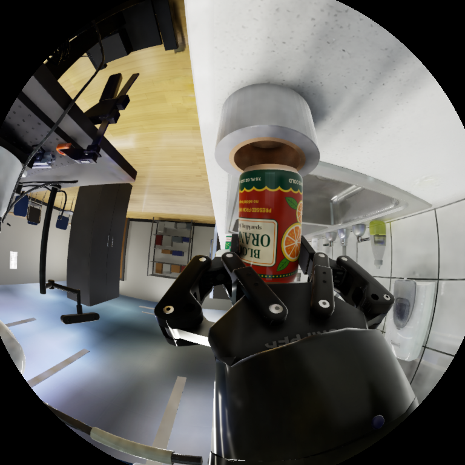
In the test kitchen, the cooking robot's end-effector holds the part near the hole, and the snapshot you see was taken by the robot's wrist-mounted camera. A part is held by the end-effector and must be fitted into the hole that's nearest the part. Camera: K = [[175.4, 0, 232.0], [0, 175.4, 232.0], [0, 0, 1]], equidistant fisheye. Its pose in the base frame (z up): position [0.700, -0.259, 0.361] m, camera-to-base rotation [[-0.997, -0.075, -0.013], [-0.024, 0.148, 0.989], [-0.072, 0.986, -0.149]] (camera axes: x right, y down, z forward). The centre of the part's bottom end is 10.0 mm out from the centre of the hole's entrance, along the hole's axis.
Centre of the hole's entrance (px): (267, 161)
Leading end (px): (270, 170)
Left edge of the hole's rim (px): (234, 161)
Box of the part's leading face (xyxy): [244, 163, 297, 175]
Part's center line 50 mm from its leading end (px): (270, 224)
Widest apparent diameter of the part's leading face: 53 px
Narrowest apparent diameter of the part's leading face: 12 px
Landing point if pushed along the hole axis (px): (270, 161)
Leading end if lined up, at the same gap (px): (267, 170)
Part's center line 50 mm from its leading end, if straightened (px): (270, 223)
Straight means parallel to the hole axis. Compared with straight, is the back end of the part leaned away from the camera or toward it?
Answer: Away from the camera
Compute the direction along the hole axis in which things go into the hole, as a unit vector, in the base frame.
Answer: [0.00, 0.00, -1.00]
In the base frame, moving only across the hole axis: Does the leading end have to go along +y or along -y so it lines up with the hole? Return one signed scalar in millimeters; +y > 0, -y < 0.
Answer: +0.9
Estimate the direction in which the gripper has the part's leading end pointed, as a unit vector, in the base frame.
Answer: [0.06, -0.27, -0.96]
